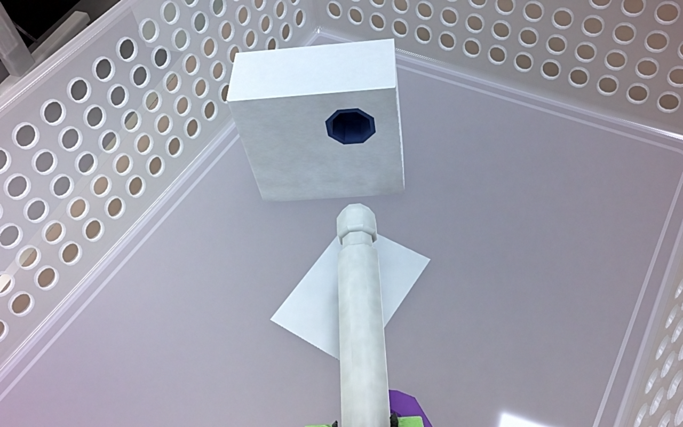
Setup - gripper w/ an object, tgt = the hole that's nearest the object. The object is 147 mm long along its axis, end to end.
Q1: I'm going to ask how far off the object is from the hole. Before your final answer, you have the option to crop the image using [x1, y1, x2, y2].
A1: [200, 40, 510, 350]
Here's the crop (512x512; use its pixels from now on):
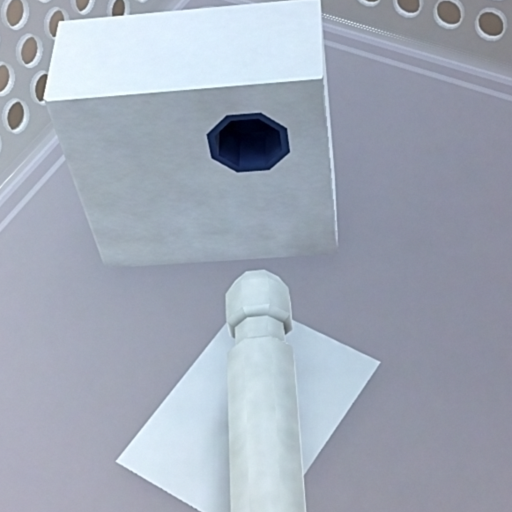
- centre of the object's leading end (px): (257, 283)
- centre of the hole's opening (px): (248, 143)
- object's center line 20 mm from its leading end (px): (261, 367)
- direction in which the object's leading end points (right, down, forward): [-0.02, -0.77, 0.64]
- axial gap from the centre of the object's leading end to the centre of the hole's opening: 34.7 mm
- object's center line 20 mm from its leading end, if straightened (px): (256, 369)
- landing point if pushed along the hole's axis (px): (259, 155)

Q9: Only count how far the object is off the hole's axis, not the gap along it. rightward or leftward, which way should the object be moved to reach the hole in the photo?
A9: leftward

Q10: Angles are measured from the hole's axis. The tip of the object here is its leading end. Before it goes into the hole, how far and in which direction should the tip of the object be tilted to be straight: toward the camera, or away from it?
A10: 2° toward the camera

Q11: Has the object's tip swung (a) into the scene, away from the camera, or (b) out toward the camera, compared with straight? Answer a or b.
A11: a

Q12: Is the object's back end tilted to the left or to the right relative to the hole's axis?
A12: right

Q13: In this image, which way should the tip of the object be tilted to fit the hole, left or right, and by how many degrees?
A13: Right, 3 degrees

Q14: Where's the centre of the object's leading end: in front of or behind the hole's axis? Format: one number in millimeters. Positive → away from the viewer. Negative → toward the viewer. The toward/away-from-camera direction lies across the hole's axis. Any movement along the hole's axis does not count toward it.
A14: 3.5

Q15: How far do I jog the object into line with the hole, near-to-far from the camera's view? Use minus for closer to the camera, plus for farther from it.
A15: -3.5 mm
